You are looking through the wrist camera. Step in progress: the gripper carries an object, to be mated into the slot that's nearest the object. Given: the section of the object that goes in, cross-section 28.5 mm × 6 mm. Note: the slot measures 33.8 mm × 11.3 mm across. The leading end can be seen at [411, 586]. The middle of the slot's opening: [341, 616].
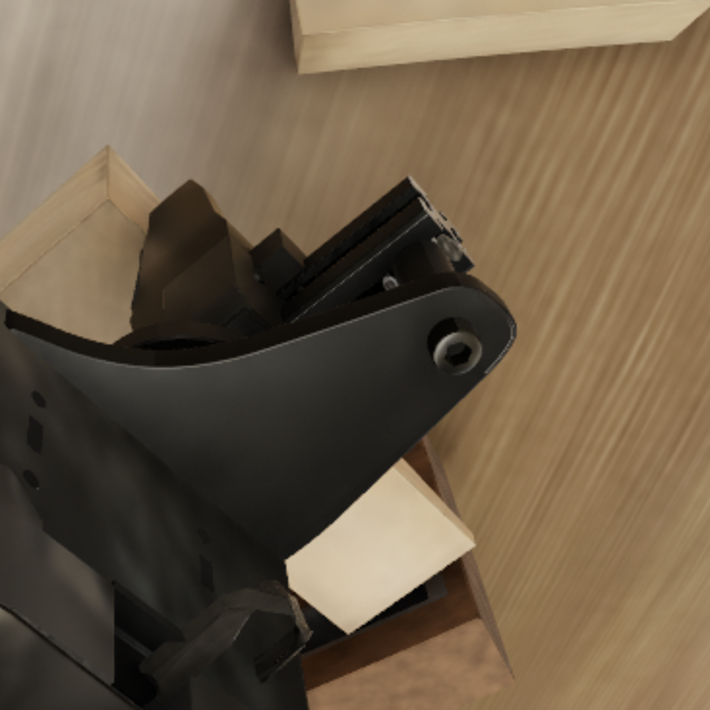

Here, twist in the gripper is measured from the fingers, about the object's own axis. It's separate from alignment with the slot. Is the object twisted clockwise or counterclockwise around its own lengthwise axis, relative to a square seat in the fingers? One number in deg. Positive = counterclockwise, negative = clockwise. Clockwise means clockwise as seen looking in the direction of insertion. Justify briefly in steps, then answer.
Across its leading end, its midline runs from [348, 629] to [476, 541]
Square in the fingers, that would run from [348, 629] to [477, 542]
So it's rolled about 0°
=> 0
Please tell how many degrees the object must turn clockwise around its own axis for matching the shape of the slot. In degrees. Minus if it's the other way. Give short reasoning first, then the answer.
Across its leading end, its midline runs from [348, 629] to [476, 541]
Matched to the slot, that would run from [348, 630] to [476, 541]
So it's rolled about 1° clockwise
=> -1
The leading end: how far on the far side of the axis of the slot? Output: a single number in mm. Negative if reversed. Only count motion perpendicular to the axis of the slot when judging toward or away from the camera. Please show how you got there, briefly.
Leading end at [411, 586], slot at [341, 616]
Gap along the axis ≈ 7.1 mm
Pushed straight in, it lands at [427, 612]
Its miss has a component of 42.2 px closer to the camera
Scale that way ≈ 3.52 px/mm
Offset = 42.2 / 3.52 = 12.0 mm
=> -12.0
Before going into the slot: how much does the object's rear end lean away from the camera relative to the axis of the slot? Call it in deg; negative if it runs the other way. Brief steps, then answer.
If it were straight, the object would be seen about 50° from end-on
It's seen about 55° from end-on
Its rear end leans 55 - 50 = 5° farther from the camera, so its leading end points closer to the camera
=> 5
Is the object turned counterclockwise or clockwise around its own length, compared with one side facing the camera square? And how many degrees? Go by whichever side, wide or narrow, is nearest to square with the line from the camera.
clockwise, 21°
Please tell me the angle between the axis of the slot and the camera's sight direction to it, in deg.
50°
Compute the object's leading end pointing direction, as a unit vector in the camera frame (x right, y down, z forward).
[0.66, 0.65, 0.37]
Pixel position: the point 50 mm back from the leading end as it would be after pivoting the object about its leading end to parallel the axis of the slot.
[285, 372]
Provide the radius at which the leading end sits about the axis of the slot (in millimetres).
18.1 mm
